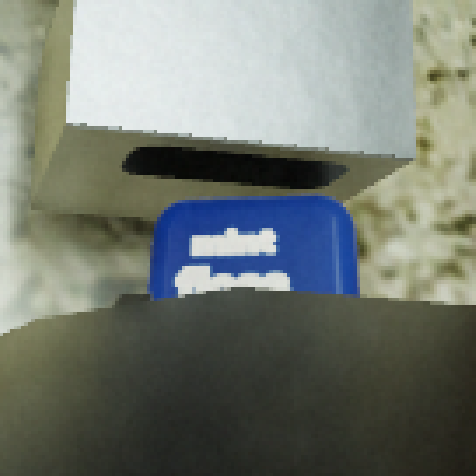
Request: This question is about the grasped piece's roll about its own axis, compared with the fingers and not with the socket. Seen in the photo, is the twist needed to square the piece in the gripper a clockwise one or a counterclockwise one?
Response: It's a clockwise twist.

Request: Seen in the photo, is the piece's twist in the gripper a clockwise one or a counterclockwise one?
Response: It's a counterclockwise twist.

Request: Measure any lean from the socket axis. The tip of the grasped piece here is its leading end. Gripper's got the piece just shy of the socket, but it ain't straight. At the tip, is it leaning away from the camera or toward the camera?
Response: Away

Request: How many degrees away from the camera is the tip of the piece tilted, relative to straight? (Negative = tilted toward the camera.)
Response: 14°

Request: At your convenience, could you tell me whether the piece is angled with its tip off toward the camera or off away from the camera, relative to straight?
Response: Away

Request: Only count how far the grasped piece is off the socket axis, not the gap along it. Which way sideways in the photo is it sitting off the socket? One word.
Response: right

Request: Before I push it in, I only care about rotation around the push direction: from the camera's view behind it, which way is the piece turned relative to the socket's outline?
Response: Counterclockwise

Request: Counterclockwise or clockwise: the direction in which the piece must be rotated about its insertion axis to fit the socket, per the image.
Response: clockwise

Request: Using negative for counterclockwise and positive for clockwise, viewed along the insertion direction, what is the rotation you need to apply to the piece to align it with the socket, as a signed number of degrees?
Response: +23°
